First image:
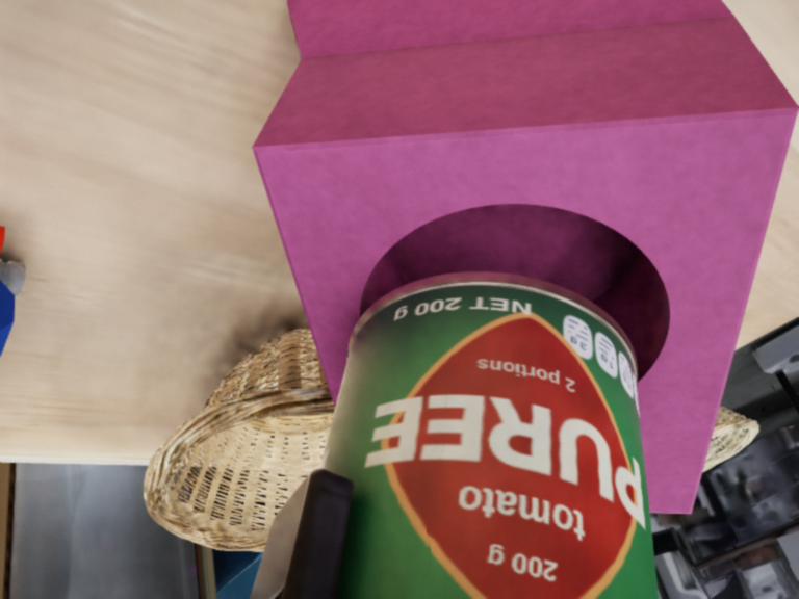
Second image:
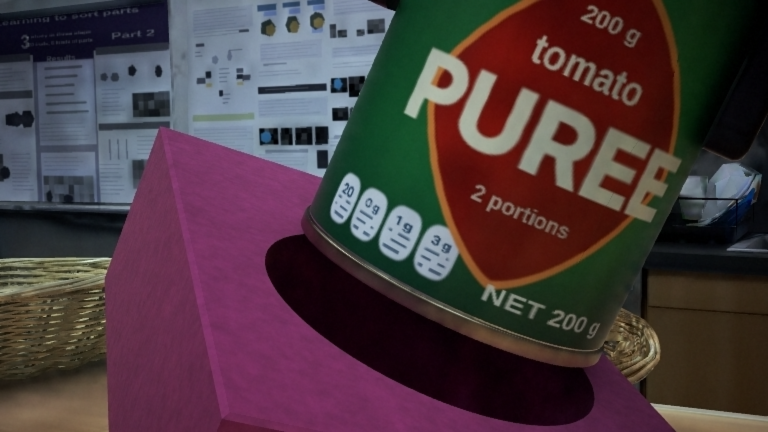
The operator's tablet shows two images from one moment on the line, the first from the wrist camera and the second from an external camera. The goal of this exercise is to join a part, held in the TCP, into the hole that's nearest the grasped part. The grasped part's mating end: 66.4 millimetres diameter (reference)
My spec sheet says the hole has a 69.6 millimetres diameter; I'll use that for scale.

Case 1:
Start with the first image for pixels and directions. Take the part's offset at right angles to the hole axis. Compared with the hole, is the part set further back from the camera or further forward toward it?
Further back
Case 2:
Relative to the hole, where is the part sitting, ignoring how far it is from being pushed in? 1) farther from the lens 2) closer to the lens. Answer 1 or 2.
1
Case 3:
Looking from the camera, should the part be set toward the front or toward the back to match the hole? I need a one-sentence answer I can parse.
It should be set toward the front.
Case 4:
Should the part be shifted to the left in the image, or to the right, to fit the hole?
It should be shifted to the right.
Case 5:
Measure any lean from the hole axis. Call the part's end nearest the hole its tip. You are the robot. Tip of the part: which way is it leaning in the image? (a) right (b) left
a
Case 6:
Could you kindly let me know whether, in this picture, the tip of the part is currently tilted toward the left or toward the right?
The tip is tilted toward the right.
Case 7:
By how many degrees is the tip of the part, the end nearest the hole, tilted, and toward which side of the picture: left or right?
2.2° to the right
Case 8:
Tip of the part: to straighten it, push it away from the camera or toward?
Away
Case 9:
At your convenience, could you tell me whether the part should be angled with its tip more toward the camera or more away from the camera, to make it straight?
Away
